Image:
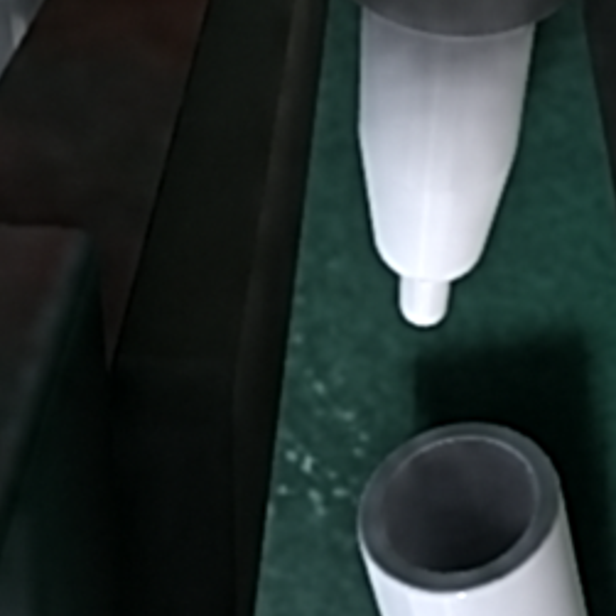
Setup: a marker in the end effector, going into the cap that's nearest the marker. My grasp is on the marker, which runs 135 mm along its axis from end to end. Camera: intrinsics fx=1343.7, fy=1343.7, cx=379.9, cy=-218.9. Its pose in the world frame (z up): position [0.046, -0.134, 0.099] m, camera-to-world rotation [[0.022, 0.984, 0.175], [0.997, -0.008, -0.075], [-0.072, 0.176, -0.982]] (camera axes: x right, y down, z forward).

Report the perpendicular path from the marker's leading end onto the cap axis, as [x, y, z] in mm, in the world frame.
[0.5, -0.1, 3.1]

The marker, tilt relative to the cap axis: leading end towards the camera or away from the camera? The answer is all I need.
Away

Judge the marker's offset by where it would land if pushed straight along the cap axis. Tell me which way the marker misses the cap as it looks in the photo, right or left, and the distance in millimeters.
Right, 1 millimeter

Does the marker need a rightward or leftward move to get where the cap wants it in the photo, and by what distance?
Leftward, 1 mm

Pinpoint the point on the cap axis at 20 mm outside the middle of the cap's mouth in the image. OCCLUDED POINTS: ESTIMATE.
[399, 271]

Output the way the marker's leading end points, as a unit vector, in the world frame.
[0.93, -0.09, -0.36]

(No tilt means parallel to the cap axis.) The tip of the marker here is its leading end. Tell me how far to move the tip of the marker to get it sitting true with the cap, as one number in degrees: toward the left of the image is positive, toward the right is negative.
-12°

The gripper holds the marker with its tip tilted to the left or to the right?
The tip is tilted to the left.

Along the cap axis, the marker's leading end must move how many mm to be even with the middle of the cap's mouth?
14 mm

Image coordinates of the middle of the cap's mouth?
[457, 501]

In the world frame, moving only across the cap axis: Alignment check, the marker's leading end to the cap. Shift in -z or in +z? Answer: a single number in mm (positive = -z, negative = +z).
-3

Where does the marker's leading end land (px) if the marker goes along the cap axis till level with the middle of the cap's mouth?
[459, 465]

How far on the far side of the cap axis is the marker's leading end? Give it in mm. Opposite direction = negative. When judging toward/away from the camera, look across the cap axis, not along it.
3

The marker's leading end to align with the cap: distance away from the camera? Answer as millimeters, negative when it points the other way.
-3

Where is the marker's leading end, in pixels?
[422, 315]

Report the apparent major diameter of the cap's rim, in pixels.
158

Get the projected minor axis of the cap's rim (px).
127
